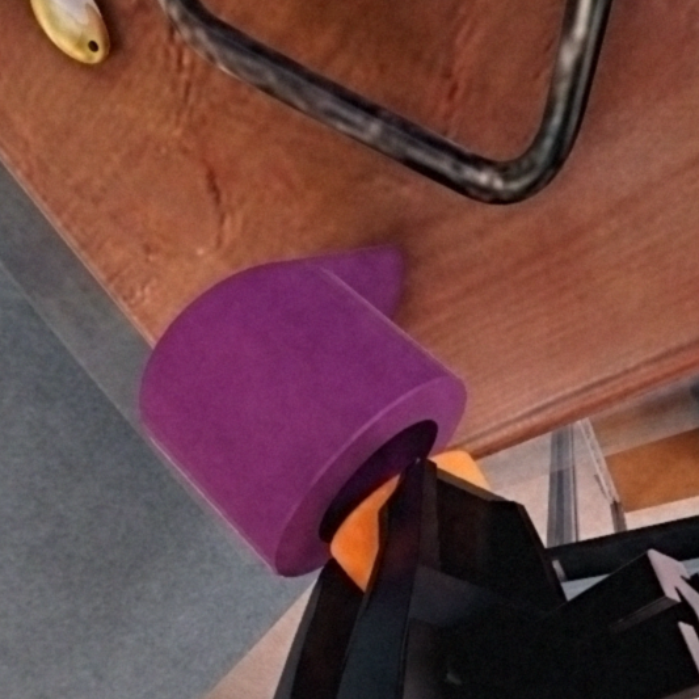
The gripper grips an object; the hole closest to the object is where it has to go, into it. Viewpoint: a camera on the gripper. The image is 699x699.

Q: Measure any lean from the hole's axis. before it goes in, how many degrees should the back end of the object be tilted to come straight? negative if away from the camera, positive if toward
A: -5°

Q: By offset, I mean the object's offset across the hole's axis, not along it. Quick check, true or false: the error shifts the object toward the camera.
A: True

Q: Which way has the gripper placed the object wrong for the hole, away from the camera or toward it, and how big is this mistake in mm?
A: Toward the camera, 2.5 mm.

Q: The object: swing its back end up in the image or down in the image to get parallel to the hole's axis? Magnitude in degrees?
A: up, 10°

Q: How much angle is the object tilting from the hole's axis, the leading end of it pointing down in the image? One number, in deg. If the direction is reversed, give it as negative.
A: -10

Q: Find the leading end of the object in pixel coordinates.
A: [400, 500]

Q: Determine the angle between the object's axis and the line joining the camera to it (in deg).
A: 72°

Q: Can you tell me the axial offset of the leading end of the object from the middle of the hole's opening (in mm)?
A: 6.5 mm

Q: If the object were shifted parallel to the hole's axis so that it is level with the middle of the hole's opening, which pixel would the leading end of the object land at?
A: [380, 481]

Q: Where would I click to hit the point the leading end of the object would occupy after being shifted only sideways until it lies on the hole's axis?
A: [402, 501]

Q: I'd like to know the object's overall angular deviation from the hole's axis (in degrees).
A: 11°
